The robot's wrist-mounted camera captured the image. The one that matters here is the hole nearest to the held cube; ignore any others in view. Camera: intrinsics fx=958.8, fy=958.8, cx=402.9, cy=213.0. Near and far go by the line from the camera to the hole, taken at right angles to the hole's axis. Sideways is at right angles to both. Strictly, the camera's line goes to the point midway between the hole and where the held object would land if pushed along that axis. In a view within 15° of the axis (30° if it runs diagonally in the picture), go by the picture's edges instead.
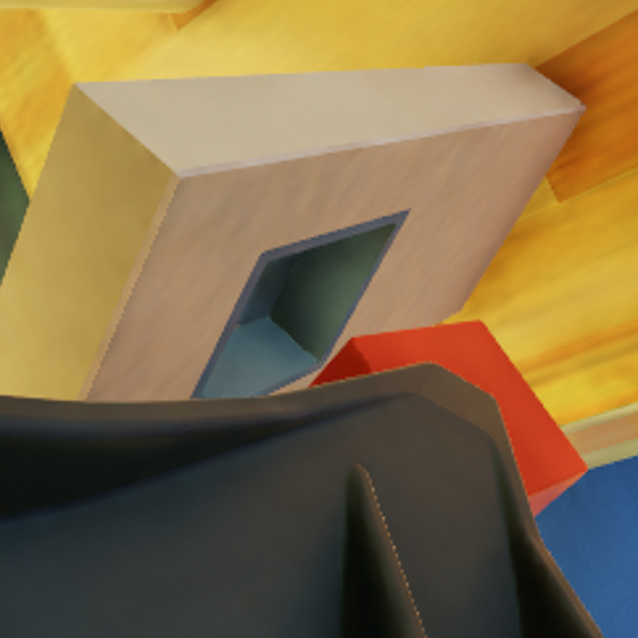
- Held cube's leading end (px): (365, 385)
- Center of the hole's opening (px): (296, 319)
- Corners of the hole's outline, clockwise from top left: (266, 261), (398, 221), (319, 362), (183, 428)
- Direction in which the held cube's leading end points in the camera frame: [-0.54, -0.73, 0.42]
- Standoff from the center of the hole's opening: 18.3 mm
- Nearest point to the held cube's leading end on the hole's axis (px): (377, 391)
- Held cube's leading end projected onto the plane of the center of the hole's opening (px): (280, 309)

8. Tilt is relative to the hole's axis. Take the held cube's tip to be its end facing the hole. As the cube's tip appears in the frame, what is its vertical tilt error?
Tip tilted up

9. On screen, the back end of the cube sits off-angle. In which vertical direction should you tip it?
Up

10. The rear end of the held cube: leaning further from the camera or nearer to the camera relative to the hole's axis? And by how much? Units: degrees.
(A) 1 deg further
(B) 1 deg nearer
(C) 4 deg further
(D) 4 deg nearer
D

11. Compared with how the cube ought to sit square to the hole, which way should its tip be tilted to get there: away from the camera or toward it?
Toward it

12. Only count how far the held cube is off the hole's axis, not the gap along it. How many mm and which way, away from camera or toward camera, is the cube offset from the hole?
8.1 mm toward the camera.
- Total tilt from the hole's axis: 15 deg
